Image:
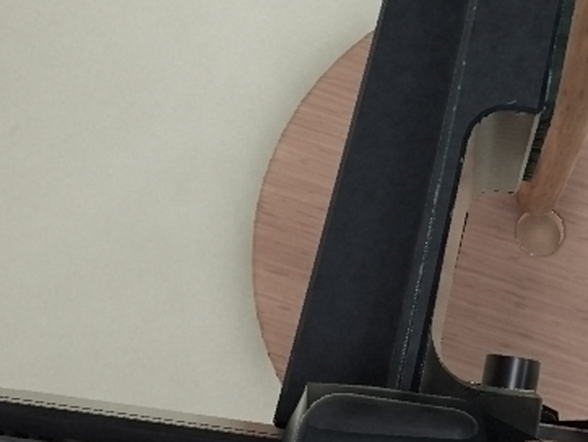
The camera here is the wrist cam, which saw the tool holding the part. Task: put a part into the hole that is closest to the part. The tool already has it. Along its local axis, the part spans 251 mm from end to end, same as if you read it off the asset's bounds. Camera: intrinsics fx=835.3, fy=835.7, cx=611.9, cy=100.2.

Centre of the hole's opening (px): (540,231)
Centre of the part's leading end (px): (537,194)
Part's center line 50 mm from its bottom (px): (558,132)
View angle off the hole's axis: 9.0°

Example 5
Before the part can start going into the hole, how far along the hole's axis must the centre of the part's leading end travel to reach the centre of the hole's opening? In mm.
Unclear when looking along the axis: probably 0 to 5 mm. A side view would settle it.
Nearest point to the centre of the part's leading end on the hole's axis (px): (540,230)
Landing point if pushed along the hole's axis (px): (536,195)

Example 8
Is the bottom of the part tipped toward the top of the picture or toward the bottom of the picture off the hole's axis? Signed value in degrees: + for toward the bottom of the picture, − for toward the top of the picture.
+4.5

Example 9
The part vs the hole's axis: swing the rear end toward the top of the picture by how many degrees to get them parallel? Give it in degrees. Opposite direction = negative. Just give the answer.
-4.5

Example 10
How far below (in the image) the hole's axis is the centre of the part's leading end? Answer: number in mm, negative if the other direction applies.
-9.6

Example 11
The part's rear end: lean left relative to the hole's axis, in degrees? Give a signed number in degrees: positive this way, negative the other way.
-1.4

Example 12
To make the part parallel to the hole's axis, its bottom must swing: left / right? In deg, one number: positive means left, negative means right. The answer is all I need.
-1.4
